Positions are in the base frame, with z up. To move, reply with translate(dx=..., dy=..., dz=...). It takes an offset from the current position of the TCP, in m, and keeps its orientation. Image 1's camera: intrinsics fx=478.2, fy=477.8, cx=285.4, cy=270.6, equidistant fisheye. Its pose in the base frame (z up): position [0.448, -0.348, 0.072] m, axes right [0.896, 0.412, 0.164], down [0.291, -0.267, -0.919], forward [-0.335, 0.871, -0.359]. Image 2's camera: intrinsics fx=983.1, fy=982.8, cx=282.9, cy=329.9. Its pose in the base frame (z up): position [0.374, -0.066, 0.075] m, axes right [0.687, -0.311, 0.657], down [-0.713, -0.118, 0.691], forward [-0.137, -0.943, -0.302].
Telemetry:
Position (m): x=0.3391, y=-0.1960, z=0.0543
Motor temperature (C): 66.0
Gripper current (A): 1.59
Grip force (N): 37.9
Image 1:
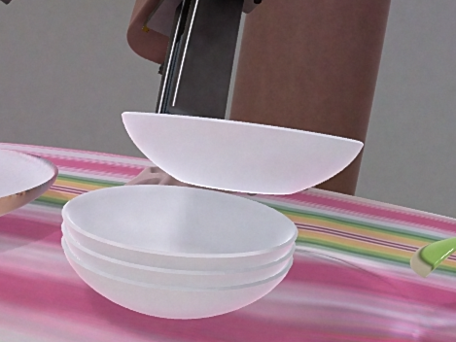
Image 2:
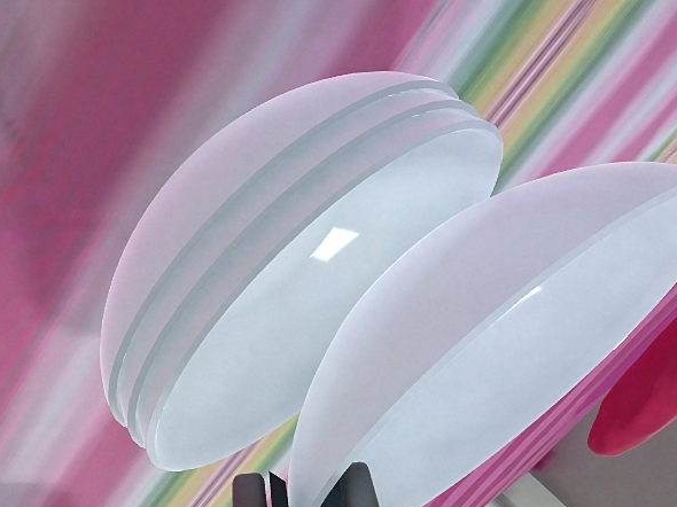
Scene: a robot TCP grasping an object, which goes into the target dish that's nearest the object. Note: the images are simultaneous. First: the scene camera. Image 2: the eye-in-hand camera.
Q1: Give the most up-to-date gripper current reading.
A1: 1.59 A

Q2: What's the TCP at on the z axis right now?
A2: 0.0543
